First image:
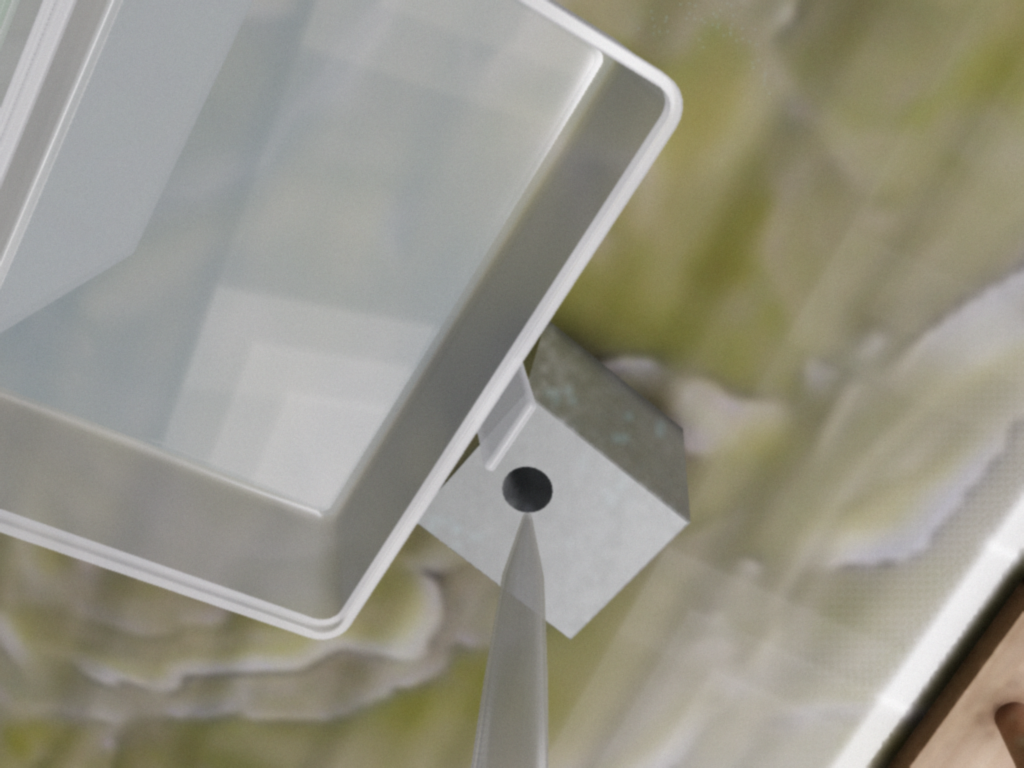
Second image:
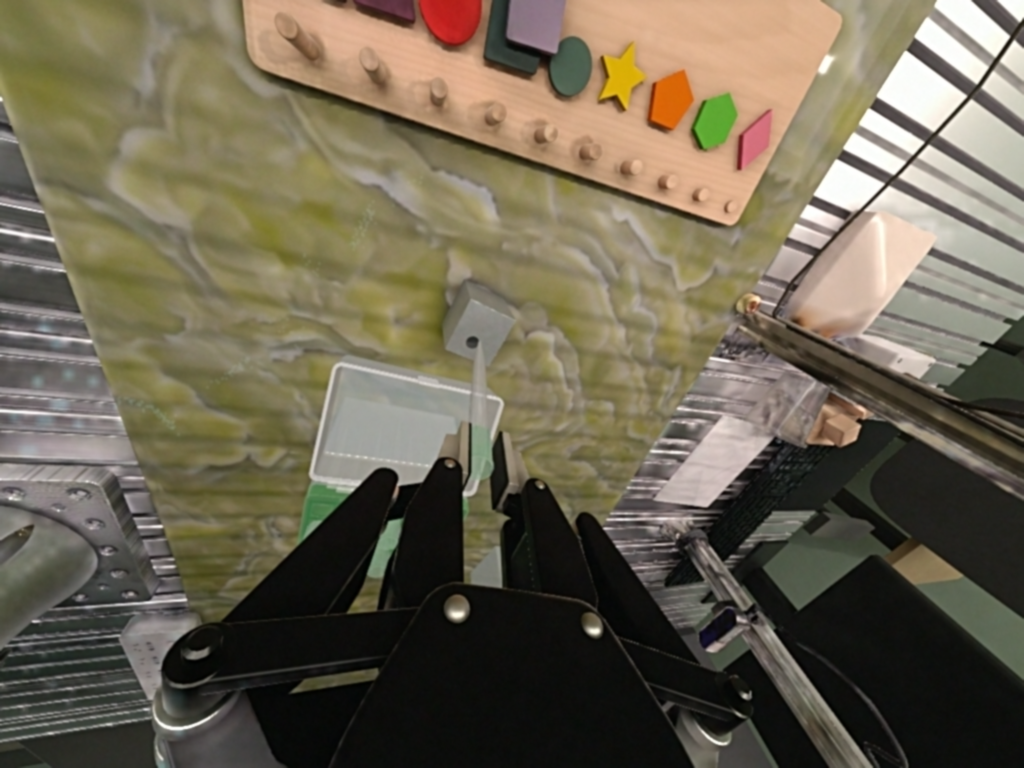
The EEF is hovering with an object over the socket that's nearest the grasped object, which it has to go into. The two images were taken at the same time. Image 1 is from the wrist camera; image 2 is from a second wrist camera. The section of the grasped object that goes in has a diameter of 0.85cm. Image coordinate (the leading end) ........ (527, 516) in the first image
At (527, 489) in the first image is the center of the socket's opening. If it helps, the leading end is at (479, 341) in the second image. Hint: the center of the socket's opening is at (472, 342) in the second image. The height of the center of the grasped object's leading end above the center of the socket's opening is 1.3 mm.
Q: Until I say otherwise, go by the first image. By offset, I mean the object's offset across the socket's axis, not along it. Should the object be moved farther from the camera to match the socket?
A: No
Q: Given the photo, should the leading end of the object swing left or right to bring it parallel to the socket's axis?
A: right
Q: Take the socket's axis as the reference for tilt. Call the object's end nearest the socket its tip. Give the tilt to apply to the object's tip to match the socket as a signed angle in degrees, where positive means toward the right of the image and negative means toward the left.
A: +3°
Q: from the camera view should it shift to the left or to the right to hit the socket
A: to the left
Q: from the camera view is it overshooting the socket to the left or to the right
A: to the right
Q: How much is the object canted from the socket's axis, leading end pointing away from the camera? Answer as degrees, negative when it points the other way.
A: 8
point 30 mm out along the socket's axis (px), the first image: (512, 554)
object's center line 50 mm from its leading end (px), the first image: (520, 610)
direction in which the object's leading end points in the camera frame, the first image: [0.04, -0.23, 0.97]
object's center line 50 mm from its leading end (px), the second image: (479, 368)
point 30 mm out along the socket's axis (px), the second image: (477, 359)
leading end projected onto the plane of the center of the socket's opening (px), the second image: (479, 340)
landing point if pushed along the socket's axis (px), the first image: (527, 513)
